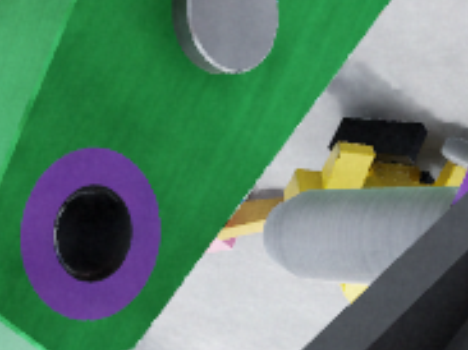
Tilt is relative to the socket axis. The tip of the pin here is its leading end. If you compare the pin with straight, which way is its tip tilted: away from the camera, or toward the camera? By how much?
Away from the camera, 8.3 degrees
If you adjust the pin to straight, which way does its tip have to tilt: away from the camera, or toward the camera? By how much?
Toward the camera, 8.3 degrees
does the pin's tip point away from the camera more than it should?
yes
